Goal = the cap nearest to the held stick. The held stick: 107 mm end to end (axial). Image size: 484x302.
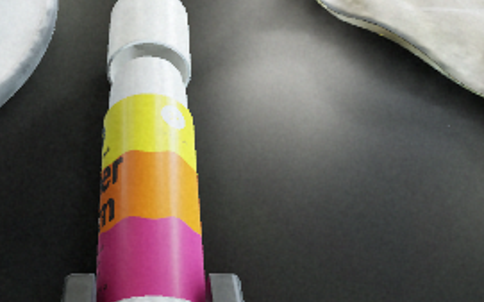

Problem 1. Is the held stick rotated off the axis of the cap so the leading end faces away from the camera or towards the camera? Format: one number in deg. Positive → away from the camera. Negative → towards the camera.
1
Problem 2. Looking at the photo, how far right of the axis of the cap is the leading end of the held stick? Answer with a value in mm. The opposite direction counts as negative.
-0.3
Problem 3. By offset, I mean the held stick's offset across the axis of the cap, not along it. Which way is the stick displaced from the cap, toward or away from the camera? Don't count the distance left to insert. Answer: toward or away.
toward
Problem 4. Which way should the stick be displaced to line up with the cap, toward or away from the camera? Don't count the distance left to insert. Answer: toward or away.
away
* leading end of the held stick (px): (148, 83)
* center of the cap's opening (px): (148, 74)
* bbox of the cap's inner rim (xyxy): [109, 42, 187, 101]
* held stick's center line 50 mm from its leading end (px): (149, 199)
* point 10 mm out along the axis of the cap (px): (148, 94)
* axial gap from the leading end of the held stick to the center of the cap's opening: 7.1 mm
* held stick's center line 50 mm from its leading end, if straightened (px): (146, 201)
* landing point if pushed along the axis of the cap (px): (148, 68)
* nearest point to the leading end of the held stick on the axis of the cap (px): (148, 88)
